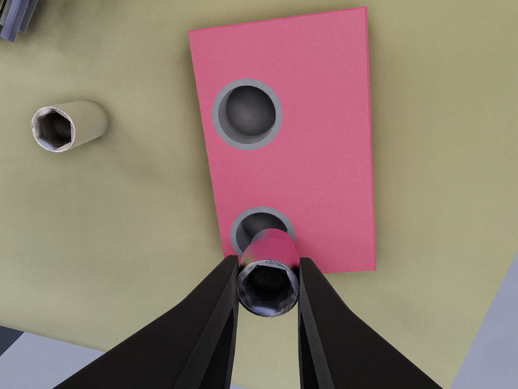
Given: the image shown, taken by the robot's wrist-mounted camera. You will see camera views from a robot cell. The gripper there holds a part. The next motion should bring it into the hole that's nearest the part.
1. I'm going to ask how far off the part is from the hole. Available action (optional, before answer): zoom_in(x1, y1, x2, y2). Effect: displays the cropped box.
zoom_in(230, 190, 380, 340)
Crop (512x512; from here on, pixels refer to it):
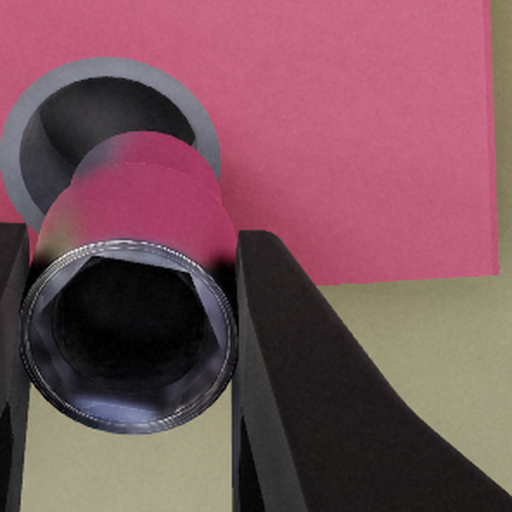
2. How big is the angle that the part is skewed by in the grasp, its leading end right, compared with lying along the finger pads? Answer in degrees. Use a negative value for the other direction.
2
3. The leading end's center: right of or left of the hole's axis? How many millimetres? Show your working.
Leading end at [145, 199], hole at [109, 161]
Gap along the axis ≈ 8.3 mm
Pushed straight in, it lands at [149, 163]
Its miss has a component of 40.2 px right
Scale that way ≈ 10.04 px/mm
Offset = 40.2 / 10.04 = 4.0 mm
Answer: Right, 4.0 mm
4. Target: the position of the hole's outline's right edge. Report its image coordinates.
[199, 176]
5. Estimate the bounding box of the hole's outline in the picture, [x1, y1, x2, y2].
[19, 76, 200, 243]
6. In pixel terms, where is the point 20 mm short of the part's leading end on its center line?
[131, 308]
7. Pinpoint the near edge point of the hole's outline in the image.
[122, 77]
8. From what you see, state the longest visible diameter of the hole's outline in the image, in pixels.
181 px
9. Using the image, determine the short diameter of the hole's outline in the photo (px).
165 px
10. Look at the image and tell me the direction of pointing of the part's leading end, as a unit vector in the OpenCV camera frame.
[0.09, -0.31, 0.95]
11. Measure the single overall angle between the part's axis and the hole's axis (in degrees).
0 deg
